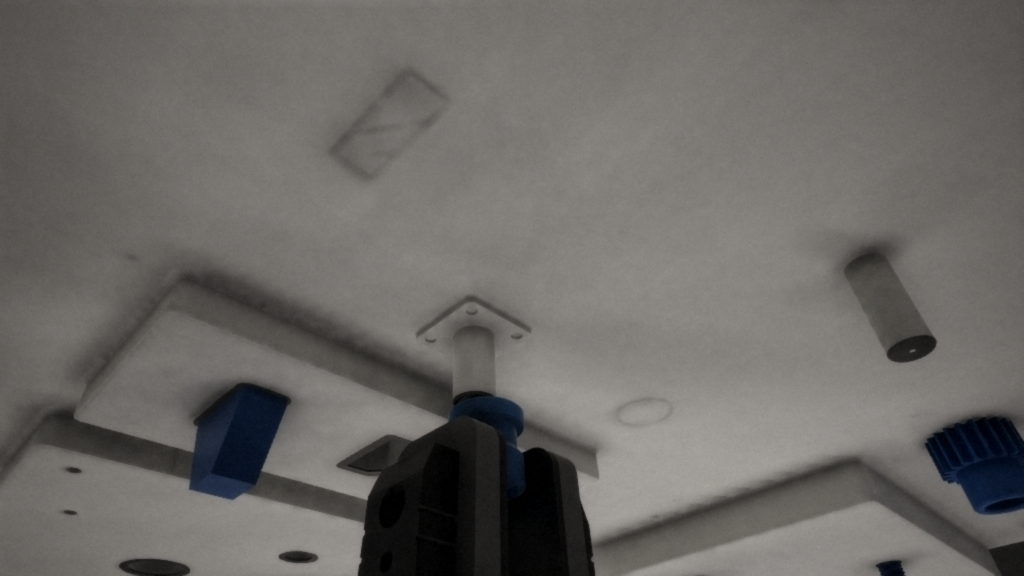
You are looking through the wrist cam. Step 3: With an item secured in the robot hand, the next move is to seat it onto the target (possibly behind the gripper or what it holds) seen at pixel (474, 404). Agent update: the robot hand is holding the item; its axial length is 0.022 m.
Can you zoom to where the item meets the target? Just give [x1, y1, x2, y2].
[430, 360, 540, 470]
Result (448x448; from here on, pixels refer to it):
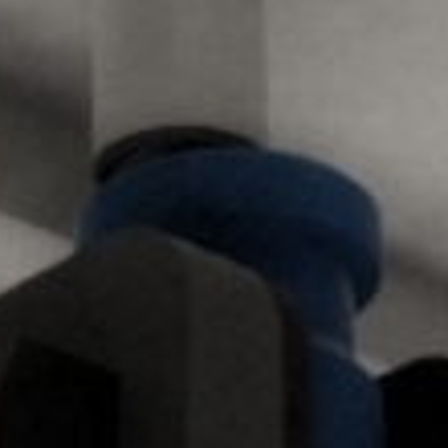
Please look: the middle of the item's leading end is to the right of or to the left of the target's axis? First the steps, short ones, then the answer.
Leading end at (229, 219), target at (181, 182)
Gap along the axis ≈ 0.4 mm
Pushed straight on, it lands at (229, 210)
Its miss has a component of 47.3 px right
Scale that way ≈ 21.46 px/mm
Offset = 47.3 / 21.46 = 2.2 mm
Final answer: Right
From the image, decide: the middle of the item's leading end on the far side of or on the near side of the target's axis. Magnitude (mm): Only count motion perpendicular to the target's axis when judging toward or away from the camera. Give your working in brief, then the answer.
Leading end at (229, 219), target at (181, 182)
Gap along the axis ≈ 0.4 mm
Pushed straight on, it lands at (229, 210)
Its miss has a component of 29.9 px to the far side
Scale that way ≈ 10.51 px/mm
Offset = 29.9 / 10.51 = 2.8 mm
Final answer: Far side, 2.8 mm
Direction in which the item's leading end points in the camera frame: [-0.04, -0.77, 0.64]
